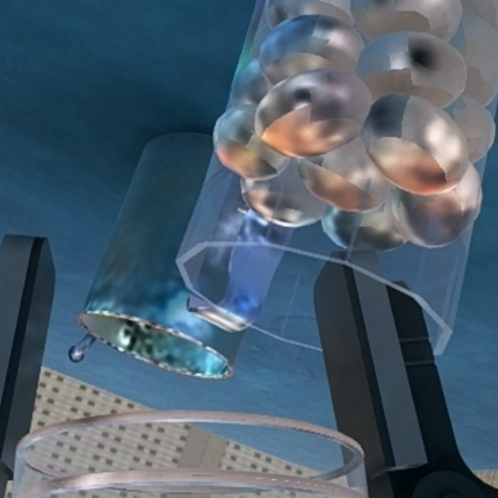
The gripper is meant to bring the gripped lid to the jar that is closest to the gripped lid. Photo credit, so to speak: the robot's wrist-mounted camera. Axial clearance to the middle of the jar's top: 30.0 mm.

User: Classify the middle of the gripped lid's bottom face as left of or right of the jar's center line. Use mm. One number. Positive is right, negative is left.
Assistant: -11.5
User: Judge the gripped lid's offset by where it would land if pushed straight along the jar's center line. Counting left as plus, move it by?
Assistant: -11.5 mm
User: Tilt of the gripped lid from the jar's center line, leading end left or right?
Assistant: left
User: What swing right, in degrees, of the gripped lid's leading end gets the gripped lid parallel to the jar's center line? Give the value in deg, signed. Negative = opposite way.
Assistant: 17.5
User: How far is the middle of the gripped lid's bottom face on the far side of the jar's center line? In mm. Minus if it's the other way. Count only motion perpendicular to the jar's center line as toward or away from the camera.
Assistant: 0.4
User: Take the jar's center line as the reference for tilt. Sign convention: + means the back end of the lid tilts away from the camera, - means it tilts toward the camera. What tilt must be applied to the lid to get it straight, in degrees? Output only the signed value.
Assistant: +5.7
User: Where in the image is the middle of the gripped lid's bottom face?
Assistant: (190, 455)
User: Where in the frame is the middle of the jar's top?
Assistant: (308, 307)
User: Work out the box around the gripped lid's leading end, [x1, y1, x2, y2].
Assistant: [17, 409, 363, 486]
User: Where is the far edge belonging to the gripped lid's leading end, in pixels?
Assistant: (191, 487)
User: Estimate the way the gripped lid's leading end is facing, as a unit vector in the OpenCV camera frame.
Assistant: [0.01, -0.87, 0.49]
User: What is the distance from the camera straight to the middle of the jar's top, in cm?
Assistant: 13.4 cm
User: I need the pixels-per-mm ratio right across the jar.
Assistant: 5.8
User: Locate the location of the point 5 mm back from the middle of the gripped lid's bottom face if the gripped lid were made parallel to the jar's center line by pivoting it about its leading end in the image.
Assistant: (180, 486)
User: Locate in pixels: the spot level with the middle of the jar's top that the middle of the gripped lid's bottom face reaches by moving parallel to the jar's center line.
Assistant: (244, 288)
